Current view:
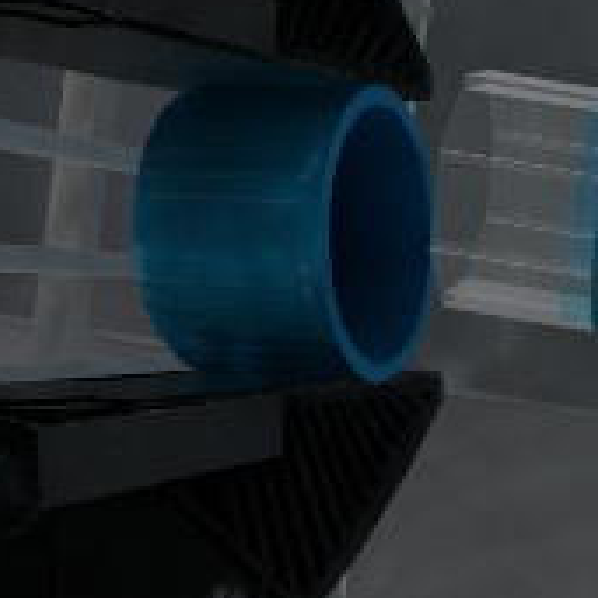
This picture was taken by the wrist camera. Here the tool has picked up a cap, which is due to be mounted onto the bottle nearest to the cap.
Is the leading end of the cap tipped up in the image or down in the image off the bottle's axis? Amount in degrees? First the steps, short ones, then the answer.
Leading end at [384, 236]
20 mm back along its center line: [204, 231]
If it were straight, that would be at [197, 204]
The difference has a component of 25.4 px down in the image
At about 9.36 px/mm, that's 25.4 / 9.36 = 2.7 mm
Its rear end leans asin(2.7 / 20) = 8° that way, so its leading end points up in the image
=> Up, 8°
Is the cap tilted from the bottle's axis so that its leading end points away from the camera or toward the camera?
Toward
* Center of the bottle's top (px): [465, 187]
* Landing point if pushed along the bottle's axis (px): [457, 248]
